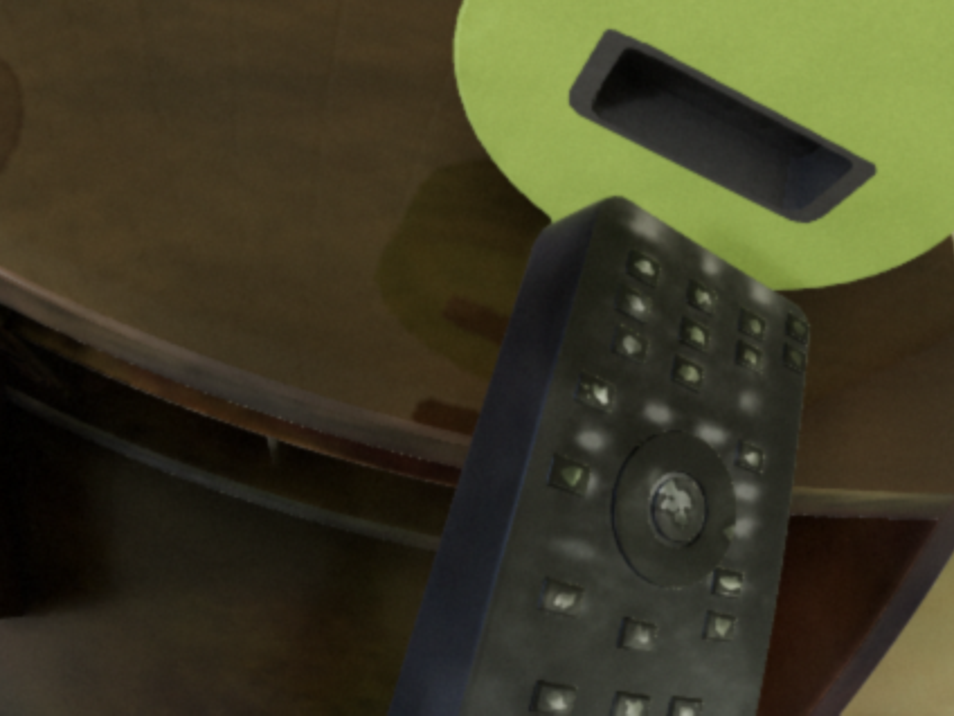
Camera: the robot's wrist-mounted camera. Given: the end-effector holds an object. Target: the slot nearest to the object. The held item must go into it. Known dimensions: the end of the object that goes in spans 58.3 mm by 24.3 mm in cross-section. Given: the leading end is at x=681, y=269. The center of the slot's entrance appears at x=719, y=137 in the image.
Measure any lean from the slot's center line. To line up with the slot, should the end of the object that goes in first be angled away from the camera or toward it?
away
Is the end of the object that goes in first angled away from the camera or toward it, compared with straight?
toward
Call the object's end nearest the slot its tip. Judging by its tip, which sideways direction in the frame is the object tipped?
Left
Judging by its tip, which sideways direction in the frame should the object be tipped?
Right
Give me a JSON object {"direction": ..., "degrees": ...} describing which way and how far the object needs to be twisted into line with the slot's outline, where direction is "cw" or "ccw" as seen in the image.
{"direction": "ccw", "degrees": 17}
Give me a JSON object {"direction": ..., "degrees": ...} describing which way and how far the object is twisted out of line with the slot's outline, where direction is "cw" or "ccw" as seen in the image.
{"direction": "cw", "degrees": 17}
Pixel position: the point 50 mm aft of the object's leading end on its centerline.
x=632, y=511
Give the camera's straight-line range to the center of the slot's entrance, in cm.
17.3 cm
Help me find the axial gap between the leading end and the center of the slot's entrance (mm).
36.4 mm
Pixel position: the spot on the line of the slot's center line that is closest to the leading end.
x=688, y=268
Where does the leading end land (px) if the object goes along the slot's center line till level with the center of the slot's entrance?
x=714, y=139
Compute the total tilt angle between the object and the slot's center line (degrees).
4°
